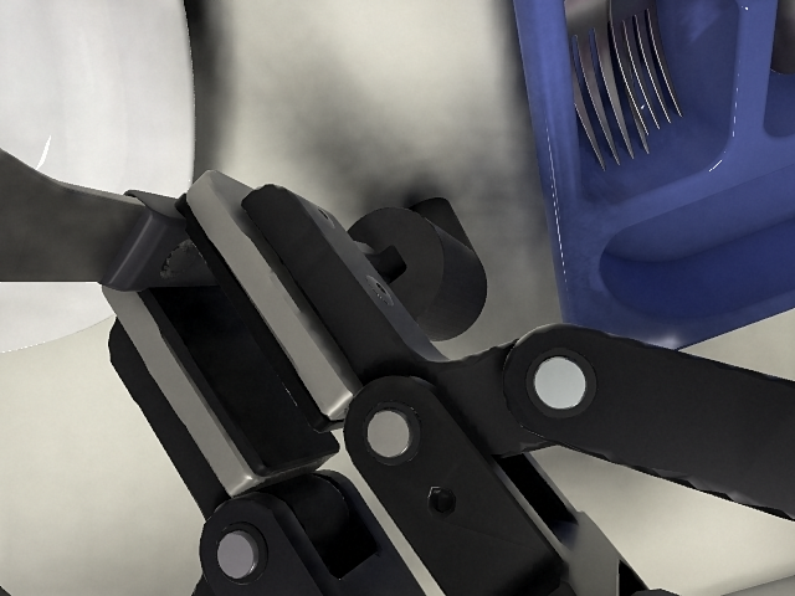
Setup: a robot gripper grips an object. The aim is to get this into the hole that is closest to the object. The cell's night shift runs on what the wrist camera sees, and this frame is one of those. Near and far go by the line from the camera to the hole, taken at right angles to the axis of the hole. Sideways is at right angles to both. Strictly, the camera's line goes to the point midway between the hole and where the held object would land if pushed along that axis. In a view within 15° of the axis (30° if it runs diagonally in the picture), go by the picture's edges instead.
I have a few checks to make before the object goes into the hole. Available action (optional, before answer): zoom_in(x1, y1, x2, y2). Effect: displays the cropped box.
zoom_in(320, 210, 450, 340)
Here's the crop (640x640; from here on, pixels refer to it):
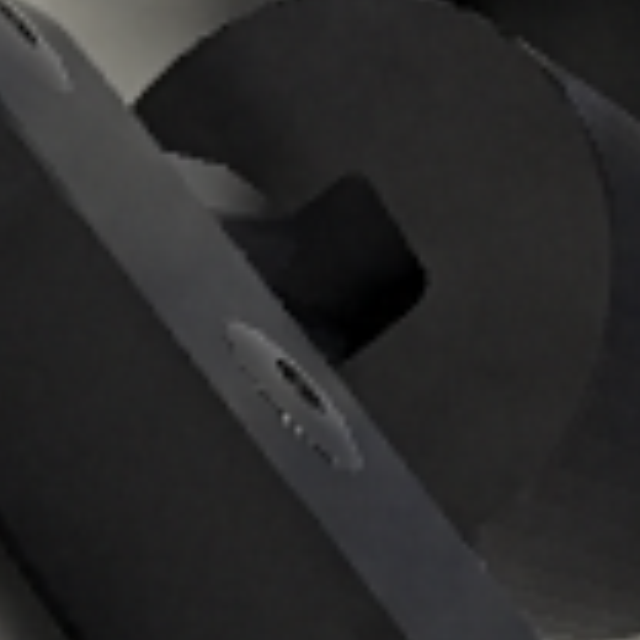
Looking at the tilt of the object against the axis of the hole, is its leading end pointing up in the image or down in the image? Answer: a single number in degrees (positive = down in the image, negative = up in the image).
-5
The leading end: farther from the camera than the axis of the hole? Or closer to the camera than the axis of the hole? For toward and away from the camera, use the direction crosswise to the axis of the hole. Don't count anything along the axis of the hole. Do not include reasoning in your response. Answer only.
farther
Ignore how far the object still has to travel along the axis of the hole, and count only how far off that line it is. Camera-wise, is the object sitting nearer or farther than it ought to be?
farther
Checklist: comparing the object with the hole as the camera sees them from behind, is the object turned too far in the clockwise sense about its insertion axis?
No
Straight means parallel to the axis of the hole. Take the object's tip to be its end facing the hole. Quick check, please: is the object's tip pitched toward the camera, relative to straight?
No
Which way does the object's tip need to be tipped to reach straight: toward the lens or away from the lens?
Toward the lens, by 15°.
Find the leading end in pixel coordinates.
(225, 252)
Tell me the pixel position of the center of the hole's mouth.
(323, 284)
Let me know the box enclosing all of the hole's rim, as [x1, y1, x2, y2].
[211, 163, 439, 405]
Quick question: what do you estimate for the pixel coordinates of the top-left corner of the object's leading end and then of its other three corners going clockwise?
(217, 159), (315, 231), (233, 345), (137, 273)
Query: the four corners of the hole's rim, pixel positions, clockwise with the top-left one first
(211, 276), (358, 163), (439, 291), (287, 405)
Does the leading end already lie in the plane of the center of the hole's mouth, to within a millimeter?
no
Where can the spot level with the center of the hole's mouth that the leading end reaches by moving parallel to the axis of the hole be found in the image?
(299, 283)
